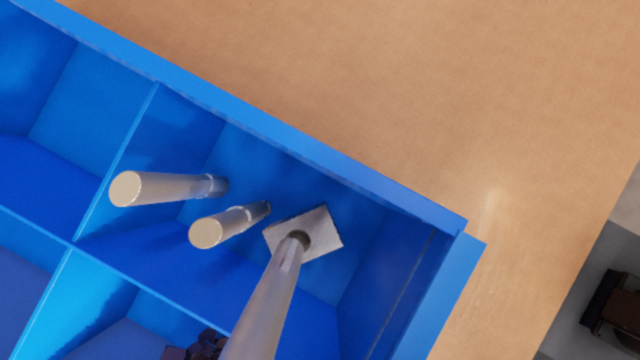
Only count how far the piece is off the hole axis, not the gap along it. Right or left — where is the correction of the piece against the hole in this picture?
Right
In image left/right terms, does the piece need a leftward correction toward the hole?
No
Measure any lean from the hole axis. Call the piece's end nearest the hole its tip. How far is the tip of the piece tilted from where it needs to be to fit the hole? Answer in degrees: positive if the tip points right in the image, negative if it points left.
+3°
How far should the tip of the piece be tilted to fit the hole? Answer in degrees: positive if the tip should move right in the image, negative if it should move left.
-3°
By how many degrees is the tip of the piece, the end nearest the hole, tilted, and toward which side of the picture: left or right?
3° to the right
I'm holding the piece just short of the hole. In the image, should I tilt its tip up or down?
Down
